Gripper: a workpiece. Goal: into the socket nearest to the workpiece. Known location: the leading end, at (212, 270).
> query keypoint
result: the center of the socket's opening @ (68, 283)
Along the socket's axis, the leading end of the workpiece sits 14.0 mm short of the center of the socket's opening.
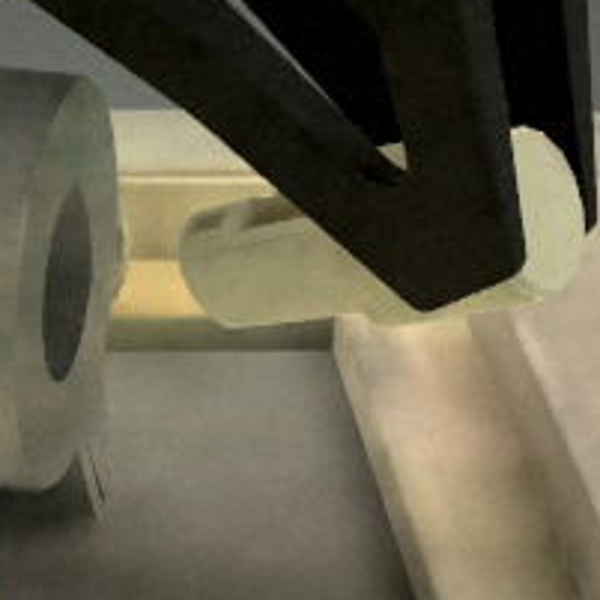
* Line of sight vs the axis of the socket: 77 deg
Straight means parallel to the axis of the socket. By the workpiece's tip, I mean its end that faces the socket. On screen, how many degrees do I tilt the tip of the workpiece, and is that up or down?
13°, up
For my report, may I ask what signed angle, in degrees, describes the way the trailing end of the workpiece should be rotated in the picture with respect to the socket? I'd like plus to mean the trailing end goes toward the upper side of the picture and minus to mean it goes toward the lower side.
-13°
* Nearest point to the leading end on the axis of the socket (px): (189, 296)
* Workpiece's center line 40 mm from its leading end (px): (506, 217)
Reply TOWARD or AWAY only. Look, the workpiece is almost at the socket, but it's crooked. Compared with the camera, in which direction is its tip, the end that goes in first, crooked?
AWAY
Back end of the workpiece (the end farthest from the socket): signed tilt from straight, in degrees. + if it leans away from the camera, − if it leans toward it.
-25°
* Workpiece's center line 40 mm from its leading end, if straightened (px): (558, 306)
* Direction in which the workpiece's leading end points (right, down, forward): [-0.80, 0.14, 0.58]
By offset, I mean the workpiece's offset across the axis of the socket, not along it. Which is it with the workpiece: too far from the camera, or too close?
Too far from the camera, 11.6 mm.
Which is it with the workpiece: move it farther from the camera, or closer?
Move it closer to the camera, 11.6 mm.
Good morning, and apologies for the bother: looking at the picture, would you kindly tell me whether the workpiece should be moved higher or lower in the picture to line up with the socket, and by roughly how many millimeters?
Lower, by 3.2 mm
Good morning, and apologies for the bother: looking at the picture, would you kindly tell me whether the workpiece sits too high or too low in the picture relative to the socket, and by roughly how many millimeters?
Too high, by 3.2 mm
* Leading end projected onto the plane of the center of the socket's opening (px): (94, 257)
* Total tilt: 28 deg
